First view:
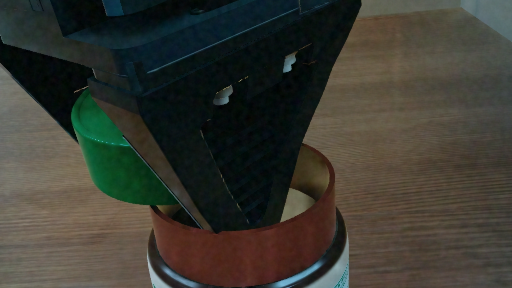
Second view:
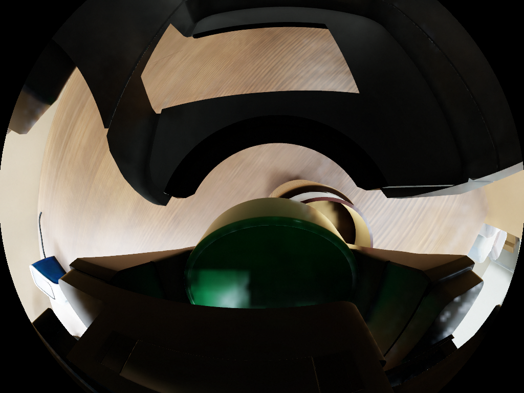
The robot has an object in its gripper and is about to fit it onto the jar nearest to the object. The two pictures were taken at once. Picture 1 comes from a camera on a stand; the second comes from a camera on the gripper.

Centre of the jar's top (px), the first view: (240, 177)
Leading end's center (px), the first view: (188, 142)
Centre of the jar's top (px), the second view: (319, 256)
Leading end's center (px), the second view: (271, 268)
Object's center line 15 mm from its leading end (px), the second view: (271, 291)
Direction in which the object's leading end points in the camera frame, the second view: [0.05, -0.24, 0.97]
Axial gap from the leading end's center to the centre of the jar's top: 5.8 mm
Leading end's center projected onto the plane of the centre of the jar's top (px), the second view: (271, 262)
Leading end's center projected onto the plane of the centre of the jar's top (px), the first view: (191, 157)
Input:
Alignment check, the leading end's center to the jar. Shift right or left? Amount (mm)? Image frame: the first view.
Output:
15.2 mm right
